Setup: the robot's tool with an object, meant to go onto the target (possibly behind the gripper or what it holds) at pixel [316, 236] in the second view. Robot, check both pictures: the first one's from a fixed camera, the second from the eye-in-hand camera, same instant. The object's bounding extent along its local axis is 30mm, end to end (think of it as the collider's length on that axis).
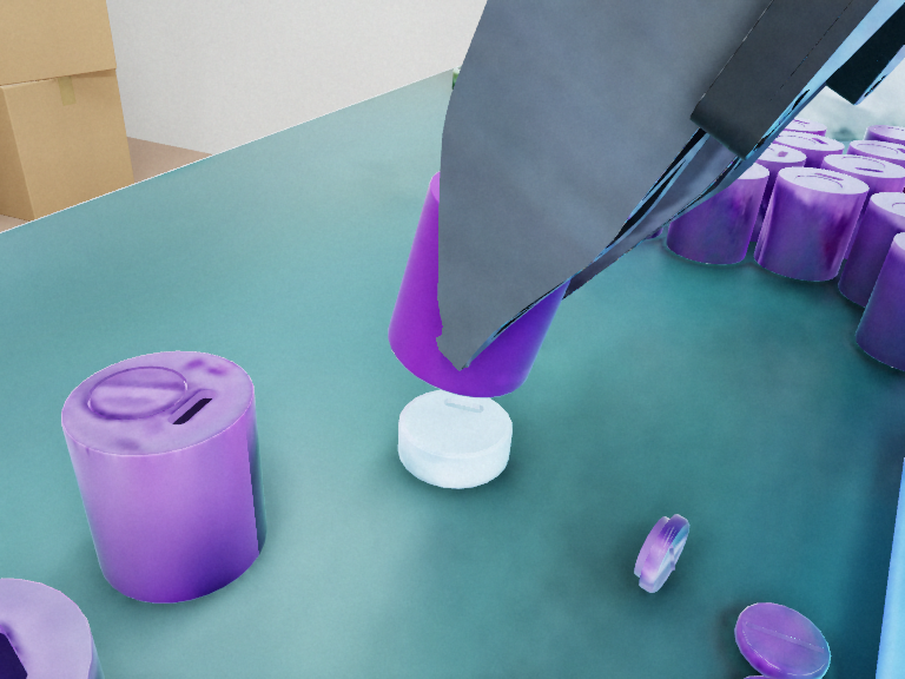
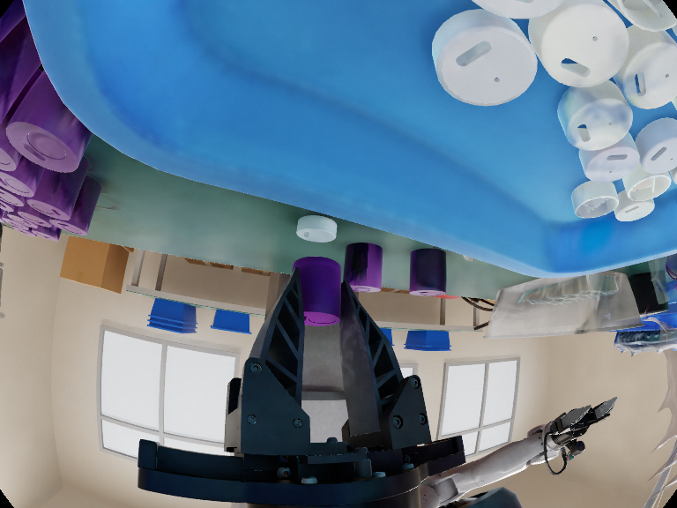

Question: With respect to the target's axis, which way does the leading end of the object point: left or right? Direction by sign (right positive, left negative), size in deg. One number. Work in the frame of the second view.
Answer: -2
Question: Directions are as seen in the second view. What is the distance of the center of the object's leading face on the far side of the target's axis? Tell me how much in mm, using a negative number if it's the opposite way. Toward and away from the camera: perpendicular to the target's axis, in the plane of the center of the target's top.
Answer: 0.1
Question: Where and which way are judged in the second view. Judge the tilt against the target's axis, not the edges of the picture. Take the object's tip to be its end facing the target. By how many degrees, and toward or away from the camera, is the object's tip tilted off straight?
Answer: 13 degrees, away from the camera.
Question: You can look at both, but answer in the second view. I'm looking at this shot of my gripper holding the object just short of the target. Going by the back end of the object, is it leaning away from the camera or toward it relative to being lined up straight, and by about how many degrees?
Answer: Toward the camera, 13°
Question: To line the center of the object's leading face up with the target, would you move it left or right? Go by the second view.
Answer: Left
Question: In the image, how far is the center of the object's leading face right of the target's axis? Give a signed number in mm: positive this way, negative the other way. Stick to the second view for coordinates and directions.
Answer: 2.4
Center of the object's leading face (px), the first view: x=459, y=348
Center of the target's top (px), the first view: x=455, y=420
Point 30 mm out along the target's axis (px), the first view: x=466, y=287
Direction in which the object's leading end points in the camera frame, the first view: [-0.28, 0.78, 0.56]
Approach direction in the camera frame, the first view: [-0.06, 0.86, 0.51]
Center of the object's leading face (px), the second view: x=316, y=267
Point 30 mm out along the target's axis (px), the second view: x=310, y=287
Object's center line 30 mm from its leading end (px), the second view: x=314, y=319
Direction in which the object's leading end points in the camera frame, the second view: [0.02, -0.88, 0.48]
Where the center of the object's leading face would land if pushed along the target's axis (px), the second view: x=320, y=236
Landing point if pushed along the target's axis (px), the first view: x=453, y=427
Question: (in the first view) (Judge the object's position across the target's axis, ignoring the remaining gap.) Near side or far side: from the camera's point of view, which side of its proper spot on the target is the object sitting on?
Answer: Near side
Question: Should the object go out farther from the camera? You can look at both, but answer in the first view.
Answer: Yes
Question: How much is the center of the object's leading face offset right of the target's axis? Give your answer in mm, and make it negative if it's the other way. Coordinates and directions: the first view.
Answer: -0.4
